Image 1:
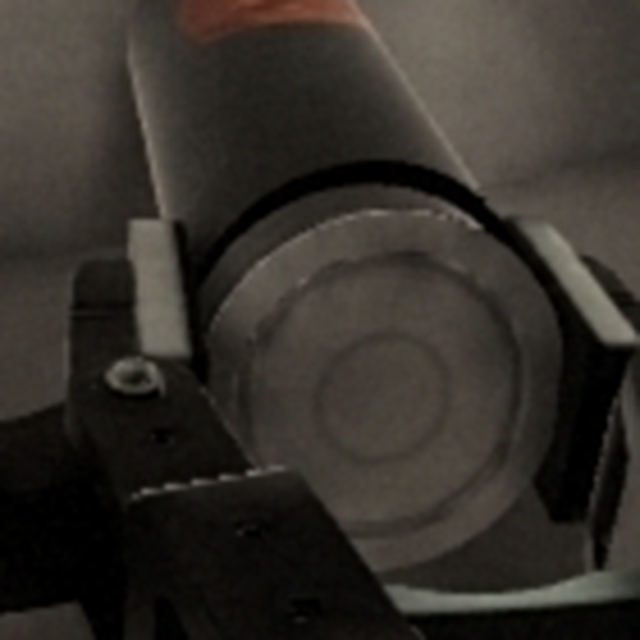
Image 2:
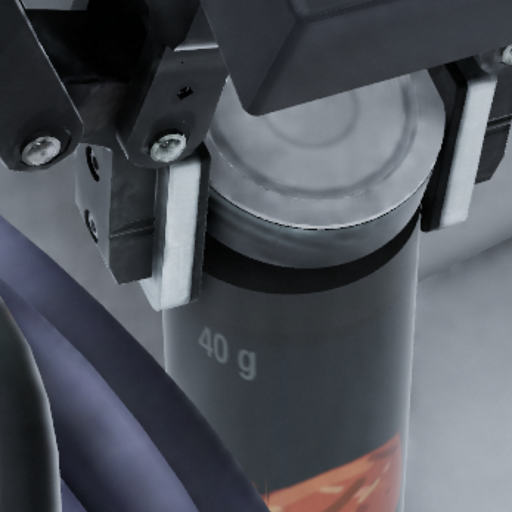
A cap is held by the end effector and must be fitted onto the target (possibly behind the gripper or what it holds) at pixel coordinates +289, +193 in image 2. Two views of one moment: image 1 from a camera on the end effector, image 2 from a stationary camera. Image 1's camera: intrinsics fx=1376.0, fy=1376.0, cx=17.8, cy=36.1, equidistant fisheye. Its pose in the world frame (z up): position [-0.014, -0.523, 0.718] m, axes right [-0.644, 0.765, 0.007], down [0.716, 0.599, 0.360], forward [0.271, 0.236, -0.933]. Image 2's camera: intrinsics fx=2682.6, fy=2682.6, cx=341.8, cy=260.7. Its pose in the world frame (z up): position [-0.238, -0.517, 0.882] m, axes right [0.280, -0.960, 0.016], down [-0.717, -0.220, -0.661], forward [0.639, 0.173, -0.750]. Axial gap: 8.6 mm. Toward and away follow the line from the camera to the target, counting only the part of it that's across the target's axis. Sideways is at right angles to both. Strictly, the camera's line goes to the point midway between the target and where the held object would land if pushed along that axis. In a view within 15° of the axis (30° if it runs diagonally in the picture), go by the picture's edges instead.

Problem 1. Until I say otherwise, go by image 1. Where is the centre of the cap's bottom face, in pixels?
[358, 360]

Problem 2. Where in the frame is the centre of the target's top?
[355, 313]

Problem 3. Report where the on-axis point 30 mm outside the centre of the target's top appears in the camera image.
[419, 474]

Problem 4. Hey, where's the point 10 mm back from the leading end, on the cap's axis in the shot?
[378, 390]

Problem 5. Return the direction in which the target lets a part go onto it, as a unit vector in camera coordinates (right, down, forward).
[-0.01, -0.36, 0.93]

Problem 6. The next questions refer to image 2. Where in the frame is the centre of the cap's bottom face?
[296, 148]

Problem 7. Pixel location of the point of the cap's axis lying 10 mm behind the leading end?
[306, 114]

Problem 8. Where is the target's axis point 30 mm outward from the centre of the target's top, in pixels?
[289, 50]

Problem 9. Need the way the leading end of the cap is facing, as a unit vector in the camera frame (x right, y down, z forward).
[-0.16, 0.46, 0.87]

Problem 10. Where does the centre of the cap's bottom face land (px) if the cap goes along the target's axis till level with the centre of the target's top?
[296, 187]

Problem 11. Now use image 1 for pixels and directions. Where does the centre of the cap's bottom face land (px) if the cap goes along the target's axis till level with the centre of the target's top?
[342, 319]

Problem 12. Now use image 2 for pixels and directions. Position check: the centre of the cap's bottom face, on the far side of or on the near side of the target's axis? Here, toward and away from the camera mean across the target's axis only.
far side

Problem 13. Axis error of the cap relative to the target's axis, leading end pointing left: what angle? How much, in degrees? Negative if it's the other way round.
+8

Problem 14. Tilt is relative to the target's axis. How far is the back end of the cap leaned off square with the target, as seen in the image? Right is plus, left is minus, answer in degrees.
8°

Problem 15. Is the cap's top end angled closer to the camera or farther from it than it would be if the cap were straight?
It's angled closer to the camera.

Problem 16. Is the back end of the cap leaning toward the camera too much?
Yes
